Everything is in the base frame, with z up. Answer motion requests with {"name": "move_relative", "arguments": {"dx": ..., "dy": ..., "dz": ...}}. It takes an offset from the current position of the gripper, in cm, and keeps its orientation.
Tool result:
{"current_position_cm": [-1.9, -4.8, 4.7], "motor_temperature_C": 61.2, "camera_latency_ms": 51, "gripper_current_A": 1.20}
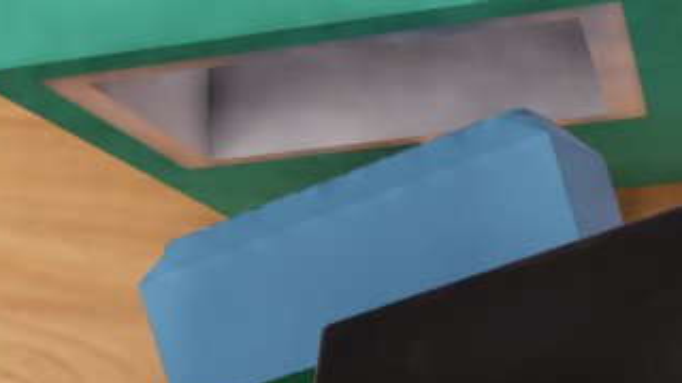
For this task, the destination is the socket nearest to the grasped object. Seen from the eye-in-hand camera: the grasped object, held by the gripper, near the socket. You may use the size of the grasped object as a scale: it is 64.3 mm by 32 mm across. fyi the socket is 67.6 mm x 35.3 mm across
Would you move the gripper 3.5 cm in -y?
{"name": "move_relative", "arguments": {"dx": 0.0, "dy": -3.5, "dz": 0.0}}
